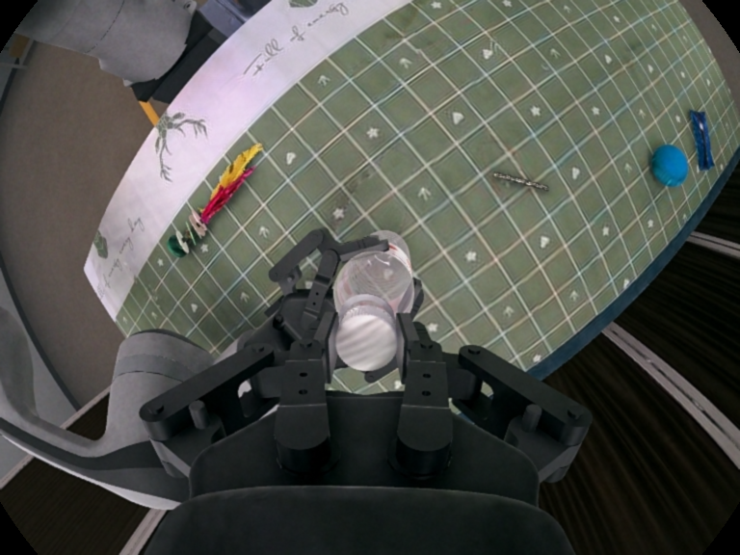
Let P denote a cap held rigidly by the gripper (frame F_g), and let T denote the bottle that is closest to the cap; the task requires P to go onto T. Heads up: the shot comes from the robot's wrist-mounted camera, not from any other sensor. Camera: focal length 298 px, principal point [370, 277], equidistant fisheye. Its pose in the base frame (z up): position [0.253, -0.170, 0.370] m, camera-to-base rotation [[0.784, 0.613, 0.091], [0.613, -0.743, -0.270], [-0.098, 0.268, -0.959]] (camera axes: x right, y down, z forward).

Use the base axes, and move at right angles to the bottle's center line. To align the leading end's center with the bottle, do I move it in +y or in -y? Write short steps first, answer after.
Move right ≈ -1.9 mm, along [0.91, 0.42, 0.00]
Move away from the camera ≈ 0.2 mm, along [0.42, -0.91, 0.00]
y: -1.9 × 0.42 + 0.2 × -0.91 = -1.0 mm
So: -y
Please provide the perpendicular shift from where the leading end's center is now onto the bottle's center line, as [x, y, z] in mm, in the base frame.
[-1.6, -1.0, 0.0]
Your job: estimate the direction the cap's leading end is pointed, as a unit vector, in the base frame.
[-0.02, -0.12, -0.99]
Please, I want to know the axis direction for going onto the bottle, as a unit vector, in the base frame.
[0.00, 0.00, -1.00]
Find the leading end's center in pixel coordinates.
[367, 332]
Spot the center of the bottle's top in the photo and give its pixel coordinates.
[366, 320]
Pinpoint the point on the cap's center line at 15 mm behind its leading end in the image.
[366, 343]
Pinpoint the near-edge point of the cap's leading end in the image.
[373, 305]
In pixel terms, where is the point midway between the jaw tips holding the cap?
[366, 334]
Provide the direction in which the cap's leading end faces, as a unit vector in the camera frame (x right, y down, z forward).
[0.01, -0.19, 0.98]
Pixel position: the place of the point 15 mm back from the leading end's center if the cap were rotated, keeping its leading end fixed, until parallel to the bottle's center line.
[363, 345]
